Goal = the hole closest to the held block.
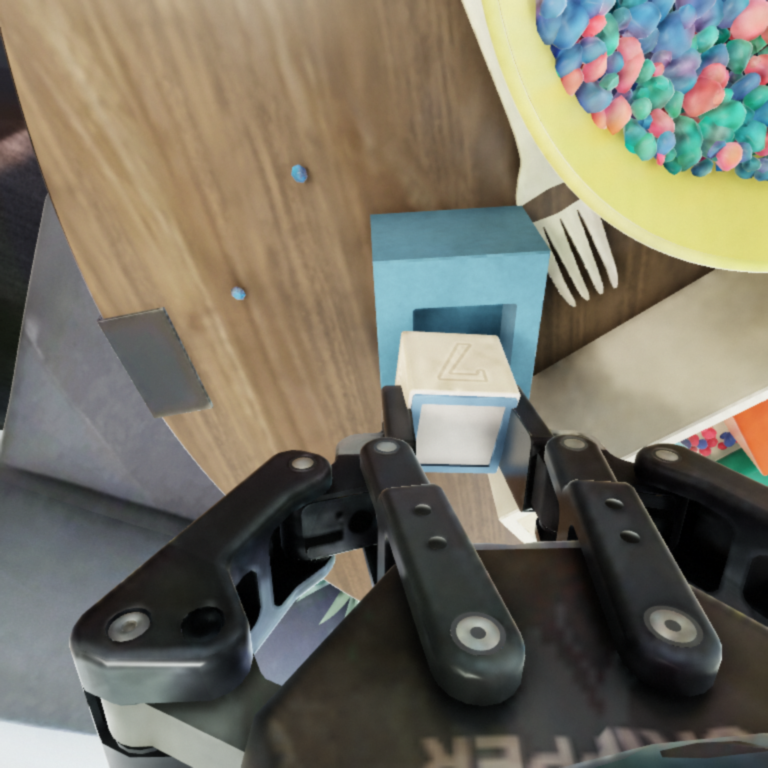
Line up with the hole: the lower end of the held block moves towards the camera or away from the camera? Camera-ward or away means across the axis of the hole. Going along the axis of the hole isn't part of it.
Away
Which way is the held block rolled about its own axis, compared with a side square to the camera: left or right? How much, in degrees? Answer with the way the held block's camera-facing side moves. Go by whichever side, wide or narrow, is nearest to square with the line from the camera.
Right, 19°
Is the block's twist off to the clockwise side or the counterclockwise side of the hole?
clockwise
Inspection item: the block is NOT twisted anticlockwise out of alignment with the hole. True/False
True
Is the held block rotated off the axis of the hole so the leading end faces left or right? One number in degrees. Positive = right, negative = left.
-1
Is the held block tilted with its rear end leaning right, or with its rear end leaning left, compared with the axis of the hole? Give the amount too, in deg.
Right, 1°
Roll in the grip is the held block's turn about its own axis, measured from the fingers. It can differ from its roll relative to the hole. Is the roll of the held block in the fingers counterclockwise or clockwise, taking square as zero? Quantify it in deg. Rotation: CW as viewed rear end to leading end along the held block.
Clockwise, 4°
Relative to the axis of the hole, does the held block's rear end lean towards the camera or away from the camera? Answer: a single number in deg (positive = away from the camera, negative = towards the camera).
1
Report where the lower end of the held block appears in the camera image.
(442, 371)
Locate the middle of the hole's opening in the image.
(463, 349)
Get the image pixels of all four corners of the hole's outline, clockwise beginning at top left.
(412, 309), (517, 302), (508, 385), (414, 391)
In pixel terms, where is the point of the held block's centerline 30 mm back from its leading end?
(458, 436)
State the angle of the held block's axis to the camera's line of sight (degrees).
38°
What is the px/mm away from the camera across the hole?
2.4
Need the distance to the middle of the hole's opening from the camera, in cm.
19.2 cm
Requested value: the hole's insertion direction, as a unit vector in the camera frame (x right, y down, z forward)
[-0.04, -0.61, 0.79]
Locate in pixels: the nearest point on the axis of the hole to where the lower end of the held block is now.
(469, 372)
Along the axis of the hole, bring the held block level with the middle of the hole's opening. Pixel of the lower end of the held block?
(438, 348)
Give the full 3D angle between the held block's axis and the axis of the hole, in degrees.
1°
